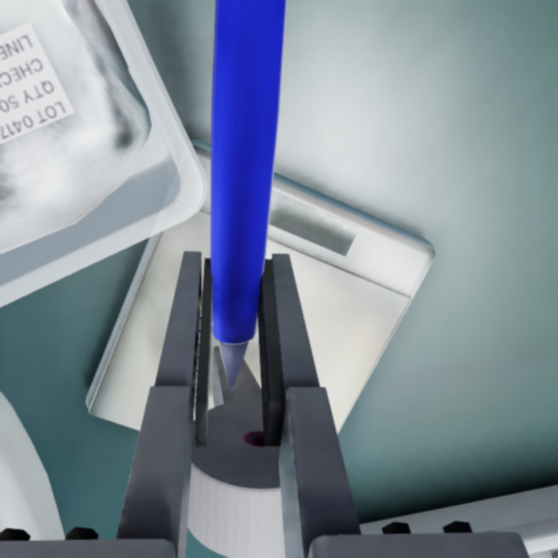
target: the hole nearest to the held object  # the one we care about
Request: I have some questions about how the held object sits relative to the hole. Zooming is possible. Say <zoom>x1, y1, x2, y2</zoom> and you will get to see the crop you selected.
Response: <zoom>110, 270, 390, 550</zoom>
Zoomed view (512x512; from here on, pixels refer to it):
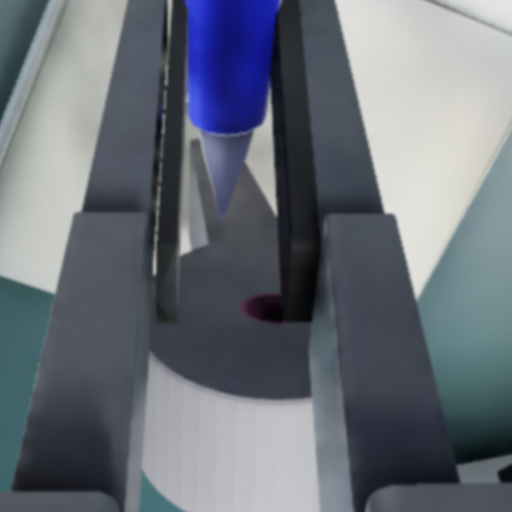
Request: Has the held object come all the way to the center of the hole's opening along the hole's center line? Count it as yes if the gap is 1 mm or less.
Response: no
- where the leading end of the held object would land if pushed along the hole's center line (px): (219, 334)
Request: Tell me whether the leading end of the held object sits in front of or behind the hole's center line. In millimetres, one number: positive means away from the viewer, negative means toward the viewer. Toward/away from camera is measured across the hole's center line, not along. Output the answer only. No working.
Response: -7.4
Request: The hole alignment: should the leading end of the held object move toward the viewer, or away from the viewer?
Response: away
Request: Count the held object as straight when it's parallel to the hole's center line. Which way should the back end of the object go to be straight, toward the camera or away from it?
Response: Away from the camera, by 27.1°.
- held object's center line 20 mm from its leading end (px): (226, 143)
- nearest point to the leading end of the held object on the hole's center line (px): (279, 198)
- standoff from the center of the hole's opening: 20.9 mm
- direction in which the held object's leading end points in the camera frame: [-0.09, 0.68, 0.72]
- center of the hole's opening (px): (275, 308)
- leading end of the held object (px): (221, 220)
